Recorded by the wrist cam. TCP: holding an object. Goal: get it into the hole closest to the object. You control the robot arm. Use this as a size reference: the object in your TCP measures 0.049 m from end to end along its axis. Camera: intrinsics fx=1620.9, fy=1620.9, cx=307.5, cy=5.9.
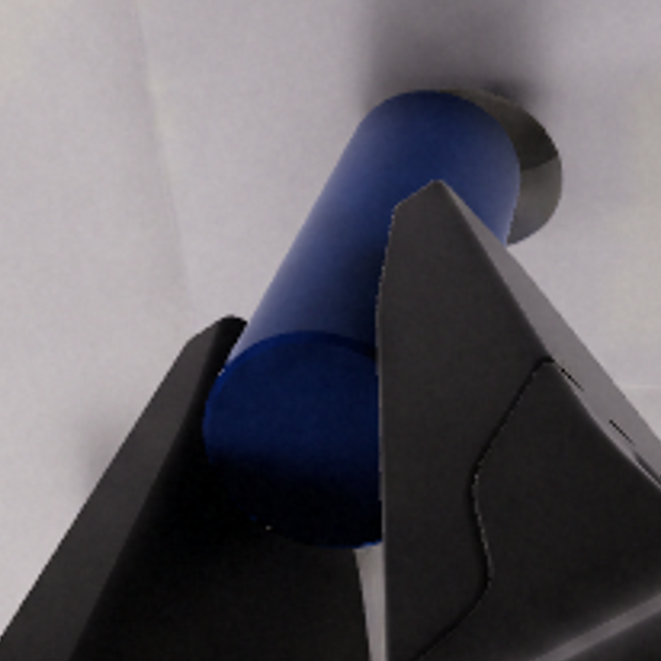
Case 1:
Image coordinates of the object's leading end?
(433, 169)
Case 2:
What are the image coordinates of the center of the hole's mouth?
(468, 171)
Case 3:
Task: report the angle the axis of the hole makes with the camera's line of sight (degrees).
35 degrees
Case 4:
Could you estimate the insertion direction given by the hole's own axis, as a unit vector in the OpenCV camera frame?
[0.28, -0.45, 0.85]
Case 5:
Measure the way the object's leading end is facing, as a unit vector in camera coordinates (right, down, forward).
[0.22, -0.26, 0.94]
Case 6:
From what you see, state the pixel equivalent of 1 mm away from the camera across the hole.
8.9
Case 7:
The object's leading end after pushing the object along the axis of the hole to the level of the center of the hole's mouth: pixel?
(439, 155)
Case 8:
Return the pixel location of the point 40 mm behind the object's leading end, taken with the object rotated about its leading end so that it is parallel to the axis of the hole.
(310, 470)
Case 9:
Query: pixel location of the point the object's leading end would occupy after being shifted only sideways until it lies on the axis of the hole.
(463, 185)
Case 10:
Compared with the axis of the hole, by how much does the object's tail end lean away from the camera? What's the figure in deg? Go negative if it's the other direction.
-13
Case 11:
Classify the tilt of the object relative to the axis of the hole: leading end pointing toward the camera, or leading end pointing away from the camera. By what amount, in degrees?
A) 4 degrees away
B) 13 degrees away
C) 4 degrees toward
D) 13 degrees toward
B
